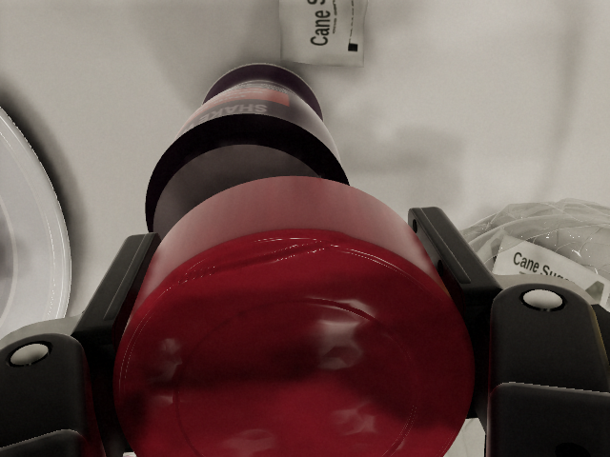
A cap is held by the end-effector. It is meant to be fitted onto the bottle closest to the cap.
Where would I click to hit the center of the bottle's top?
[247, 235]

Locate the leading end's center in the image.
[291, 314]

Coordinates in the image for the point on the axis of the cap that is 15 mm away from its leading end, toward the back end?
[295, 370]

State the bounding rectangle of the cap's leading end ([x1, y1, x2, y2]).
[142, 175, 436, 428]

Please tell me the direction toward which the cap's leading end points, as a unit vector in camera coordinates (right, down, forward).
[-0.06, -0.40, 0.91]

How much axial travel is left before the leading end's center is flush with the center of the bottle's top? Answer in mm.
35.2 mm

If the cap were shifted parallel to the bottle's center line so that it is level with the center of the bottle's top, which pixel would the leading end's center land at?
[288, 232]

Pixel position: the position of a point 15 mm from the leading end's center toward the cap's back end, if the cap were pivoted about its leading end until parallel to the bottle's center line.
[293, 369]

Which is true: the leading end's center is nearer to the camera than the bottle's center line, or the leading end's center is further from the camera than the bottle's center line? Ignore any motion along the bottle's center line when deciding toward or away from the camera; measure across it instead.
Nearer

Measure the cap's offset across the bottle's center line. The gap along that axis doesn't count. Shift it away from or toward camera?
Away
